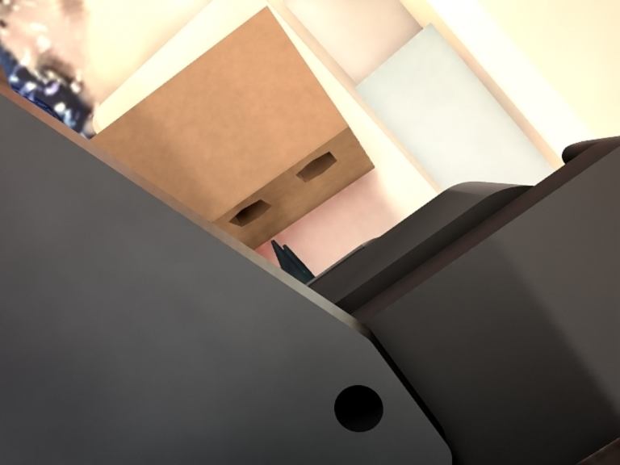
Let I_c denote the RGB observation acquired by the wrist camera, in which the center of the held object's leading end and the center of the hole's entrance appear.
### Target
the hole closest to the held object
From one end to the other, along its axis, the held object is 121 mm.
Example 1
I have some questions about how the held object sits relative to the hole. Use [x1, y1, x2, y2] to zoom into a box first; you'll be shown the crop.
[180, 120, 330, 270]
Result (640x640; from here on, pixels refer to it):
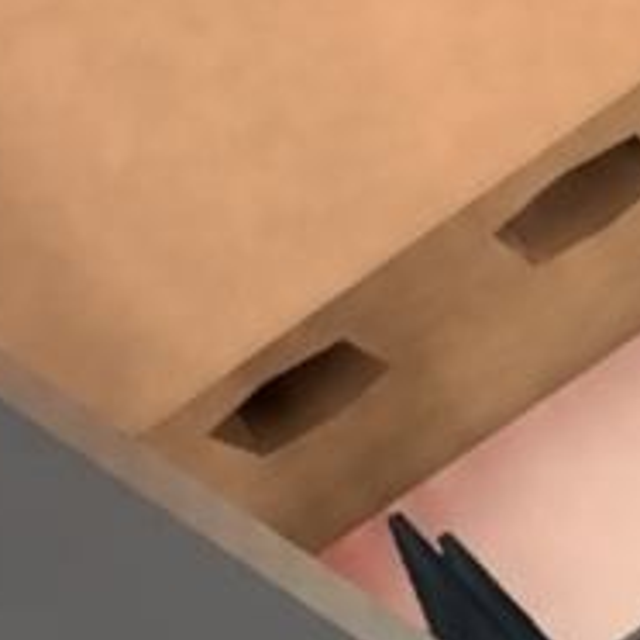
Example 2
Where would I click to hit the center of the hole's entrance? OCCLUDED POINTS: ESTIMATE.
(301, 400)
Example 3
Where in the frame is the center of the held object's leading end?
(418, 525)
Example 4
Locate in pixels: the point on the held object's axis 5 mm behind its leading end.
(459, 591)
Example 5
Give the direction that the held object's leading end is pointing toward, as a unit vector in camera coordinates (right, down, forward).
[-0.53, -0.82, 0.24]
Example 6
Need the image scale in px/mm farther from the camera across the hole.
5.0
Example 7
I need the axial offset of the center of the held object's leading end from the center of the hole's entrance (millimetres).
12 mm
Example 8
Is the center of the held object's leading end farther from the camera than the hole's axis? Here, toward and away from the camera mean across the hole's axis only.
no
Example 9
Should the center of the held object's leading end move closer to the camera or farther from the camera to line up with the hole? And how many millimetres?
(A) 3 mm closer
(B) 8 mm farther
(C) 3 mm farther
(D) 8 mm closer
C
